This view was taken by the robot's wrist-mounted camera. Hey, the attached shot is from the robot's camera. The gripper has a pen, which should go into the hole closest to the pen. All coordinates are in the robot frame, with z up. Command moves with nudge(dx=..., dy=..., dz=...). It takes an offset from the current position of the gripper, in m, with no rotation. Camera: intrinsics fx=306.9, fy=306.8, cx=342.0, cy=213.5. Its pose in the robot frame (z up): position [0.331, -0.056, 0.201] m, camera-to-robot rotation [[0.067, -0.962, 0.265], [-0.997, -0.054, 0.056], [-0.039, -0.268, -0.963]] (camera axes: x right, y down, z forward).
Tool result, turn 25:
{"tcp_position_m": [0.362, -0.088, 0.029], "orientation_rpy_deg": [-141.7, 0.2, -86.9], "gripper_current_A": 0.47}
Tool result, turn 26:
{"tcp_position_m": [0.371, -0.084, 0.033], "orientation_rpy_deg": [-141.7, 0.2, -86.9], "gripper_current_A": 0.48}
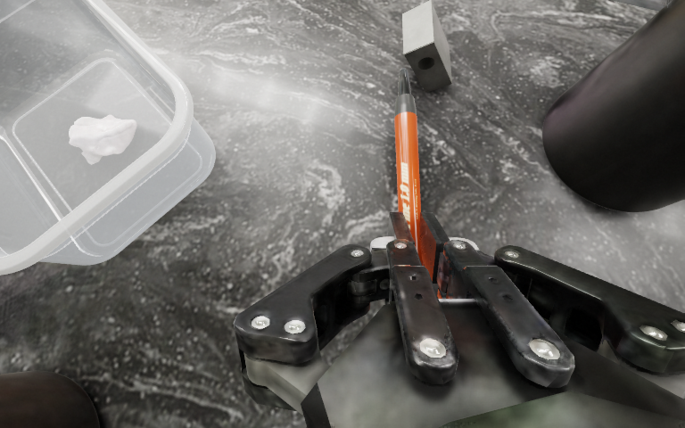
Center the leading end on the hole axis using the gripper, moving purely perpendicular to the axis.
nudge(dx=0.001, dy=-0.016, dz=-0.003)

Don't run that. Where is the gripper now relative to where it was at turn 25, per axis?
[0.009, 0.004, 0.004]
